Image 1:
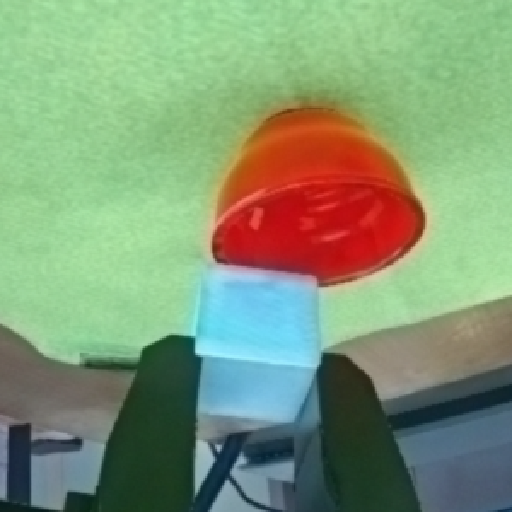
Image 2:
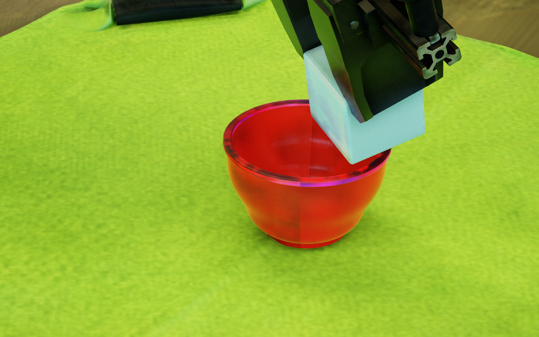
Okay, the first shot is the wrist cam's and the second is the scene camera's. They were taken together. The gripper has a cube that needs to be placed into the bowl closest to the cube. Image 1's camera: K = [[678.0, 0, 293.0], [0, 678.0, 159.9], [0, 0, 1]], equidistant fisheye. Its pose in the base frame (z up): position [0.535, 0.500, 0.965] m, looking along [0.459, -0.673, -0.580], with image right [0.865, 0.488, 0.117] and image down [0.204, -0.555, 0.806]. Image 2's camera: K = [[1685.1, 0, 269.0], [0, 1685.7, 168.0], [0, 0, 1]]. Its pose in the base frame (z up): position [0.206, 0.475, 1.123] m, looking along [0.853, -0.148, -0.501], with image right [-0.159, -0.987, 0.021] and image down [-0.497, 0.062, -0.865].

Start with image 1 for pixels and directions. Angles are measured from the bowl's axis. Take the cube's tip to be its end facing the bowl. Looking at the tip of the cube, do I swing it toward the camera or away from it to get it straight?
Toward
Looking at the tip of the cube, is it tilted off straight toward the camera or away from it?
Away
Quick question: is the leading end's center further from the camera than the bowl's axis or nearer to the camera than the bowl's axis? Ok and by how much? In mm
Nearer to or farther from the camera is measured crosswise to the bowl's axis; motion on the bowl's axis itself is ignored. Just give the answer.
Further, 7.1 mm
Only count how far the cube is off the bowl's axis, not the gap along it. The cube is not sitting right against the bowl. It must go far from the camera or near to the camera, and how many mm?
Near to the camera, by 7.1 mm.
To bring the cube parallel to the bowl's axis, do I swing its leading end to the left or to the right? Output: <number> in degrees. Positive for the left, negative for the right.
+5
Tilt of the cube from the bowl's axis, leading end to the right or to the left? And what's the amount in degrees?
Right, 5 degrees
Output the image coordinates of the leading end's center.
(252, 300)
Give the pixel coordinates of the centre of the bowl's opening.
(320, 242)
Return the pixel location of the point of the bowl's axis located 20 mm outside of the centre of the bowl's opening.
(333, 327)
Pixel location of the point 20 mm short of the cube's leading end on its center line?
(249, 377)
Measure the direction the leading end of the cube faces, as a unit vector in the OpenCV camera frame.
[-0.01, -0.64, 0.77]
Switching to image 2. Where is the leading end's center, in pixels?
(367, 125)
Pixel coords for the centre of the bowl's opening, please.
(307, 138)
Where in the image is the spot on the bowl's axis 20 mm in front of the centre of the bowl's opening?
(309, 74)
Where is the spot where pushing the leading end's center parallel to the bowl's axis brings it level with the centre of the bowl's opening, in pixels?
(366, 152)
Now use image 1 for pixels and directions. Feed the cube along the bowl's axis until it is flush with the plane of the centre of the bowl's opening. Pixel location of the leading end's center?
(249, 266)
